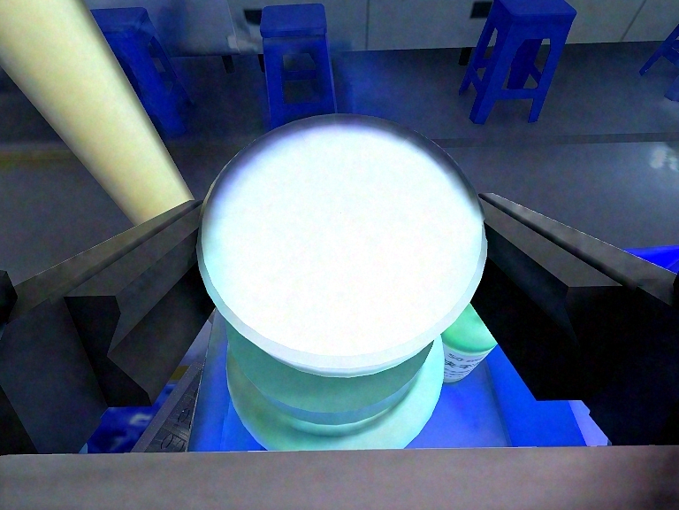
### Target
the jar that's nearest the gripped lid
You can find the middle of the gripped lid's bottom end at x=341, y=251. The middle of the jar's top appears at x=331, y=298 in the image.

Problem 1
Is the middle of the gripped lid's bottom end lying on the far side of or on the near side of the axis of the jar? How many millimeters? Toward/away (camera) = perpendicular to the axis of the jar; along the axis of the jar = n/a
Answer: 9 mm to the far side

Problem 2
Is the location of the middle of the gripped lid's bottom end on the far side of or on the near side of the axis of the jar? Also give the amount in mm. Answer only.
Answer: 9 mm to the far side

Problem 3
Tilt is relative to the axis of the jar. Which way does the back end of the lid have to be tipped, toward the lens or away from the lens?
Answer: Away from the lens

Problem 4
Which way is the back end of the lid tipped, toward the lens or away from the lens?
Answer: Toward the lens
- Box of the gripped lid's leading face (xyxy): [222, 159, 462, 376]
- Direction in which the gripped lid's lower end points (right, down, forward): [0.02, 0.43, 0.90]
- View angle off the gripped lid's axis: 26 degrees
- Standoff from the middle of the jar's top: 10 mm
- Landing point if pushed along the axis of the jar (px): x=342, y=271
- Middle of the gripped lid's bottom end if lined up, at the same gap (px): x=330, y=280
